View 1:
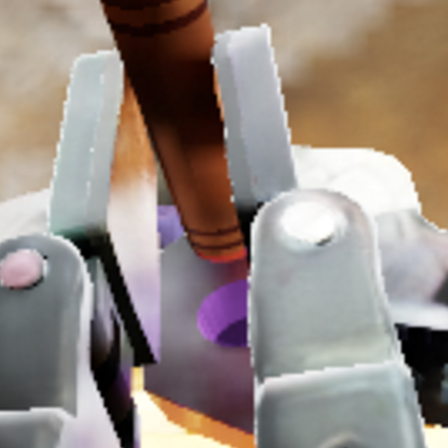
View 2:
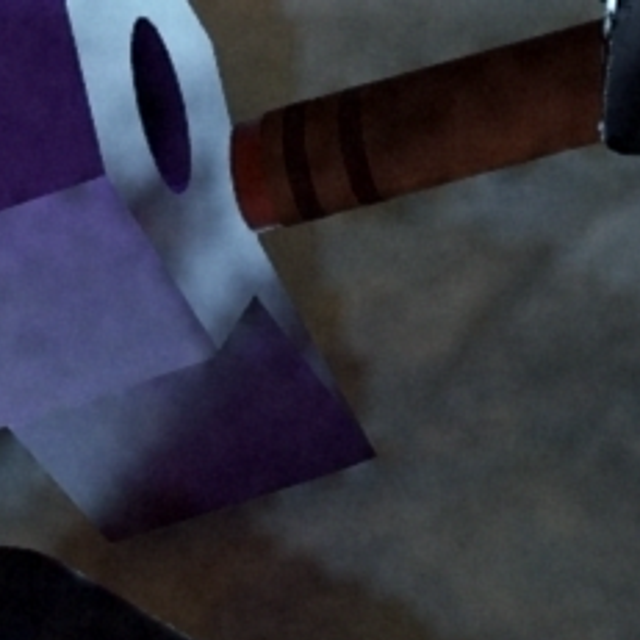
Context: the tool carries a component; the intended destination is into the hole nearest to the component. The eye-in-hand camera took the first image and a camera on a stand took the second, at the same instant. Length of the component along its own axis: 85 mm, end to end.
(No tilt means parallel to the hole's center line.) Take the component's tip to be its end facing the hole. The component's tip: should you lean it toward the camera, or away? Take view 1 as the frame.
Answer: away
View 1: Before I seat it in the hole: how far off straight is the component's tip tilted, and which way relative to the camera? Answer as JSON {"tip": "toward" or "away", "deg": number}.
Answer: {"tip": "toward", "deg": 4.6}
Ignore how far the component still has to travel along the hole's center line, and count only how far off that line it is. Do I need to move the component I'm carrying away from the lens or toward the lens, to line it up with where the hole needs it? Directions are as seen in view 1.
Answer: I need to move it toward the lens.
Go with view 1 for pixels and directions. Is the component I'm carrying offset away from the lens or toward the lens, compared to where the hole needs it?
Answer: It's offset away from the lens.
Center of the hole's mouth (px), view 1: (247, 312)
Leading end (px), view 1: (226, 244)
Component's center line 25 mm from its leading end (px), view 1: (204, 170)
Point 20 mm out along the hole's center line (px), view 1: (234, 271)
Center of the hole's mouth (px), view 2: (161, 104)
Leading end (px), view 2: (240, 179)
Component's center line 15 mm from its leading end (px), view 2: (408, 132)
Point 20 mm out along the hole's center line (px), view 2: (384, 27)
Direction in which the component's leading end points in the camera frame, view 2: [-0.95, 0.23, 0.23]
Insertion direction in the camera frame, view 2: [-0.92, 0.27, 0.29]
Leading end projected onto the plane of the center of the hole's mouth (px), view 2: (220, 185)
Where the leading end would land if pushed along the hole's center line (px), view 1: (228, 248)
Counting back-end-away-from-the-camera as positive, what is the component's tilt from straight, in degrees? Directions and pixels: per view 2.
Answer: 3.4 degrees
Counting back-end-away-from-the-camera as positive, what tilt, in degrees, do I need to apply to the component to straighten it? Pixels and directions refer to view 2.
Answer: -3.4 degrees
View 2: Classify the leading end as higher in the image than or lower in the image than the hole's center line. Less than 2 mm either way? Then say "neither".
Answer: Lower
